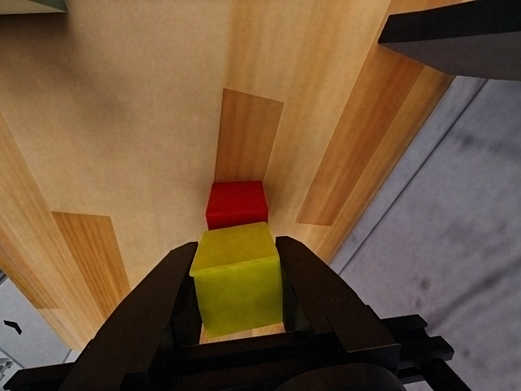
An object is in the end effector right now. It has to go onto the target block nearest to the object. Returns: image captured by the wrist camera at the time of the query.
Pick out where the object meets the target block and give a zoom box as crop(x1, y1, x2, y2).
crop(170, 180, 380, 390)
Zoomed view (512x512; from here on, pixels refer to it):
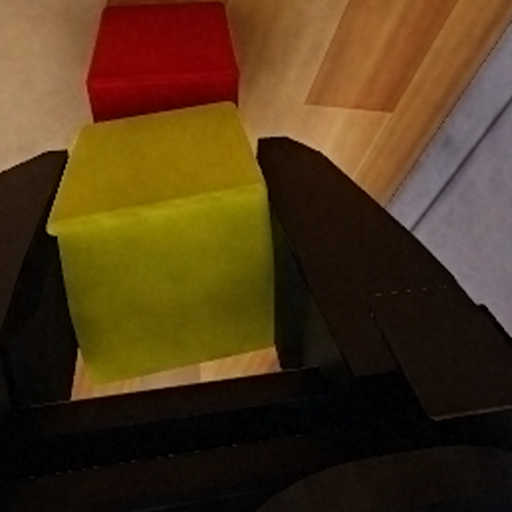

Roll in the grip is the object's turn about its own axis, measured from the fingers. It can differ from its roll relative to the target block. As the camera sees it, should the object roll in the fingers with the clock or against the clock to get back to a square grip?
with the clock

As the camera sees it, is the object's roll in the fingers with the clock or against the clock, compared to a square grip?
against the clock

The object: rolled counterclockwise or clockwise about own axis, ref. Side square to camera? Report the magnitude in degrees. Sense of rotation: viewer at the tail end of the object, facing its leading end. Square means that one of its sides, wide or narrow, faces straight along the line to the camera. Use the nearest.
Counterclockwise, 6 deg

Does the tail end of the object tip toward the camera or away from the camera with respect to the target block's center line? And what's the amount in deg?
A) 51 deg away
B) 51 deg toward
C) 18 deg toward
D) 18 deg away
C

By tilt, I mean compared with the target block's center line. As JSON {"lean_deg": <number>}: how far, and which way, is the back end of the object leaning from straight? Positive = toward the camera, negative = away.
{"lean_deg": 18}

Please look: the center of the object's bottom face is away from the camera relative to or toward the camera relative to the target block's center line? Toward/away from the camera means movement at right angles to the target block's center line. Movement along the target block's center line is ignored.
Away

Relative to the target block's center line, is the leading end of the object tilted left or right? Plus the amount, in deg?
Left, 1 deg

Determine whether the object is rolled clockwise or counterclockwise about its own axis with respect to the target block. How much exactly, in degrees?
Counterclockwise, 5 deg

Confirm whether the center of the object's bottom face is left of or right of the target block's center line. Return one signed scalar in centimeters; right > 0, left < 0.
0.00
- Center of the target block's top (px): [167, 132]
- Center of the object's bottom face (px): [168, 176]
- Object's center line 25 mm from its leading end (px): [173, 270]
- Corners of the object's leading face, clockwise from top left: [78, 123], [233, 97], [249, 222], [107, 249]
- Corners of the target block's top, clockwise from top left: [84, 83], [240, 73], [236, 172], [104, 183]
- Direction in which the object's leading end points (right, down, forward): [-0.13, -0.28, 0.95]
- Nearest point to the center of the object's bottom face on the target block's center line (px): [168, 161]
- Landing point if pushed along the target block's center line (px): [168, 146]
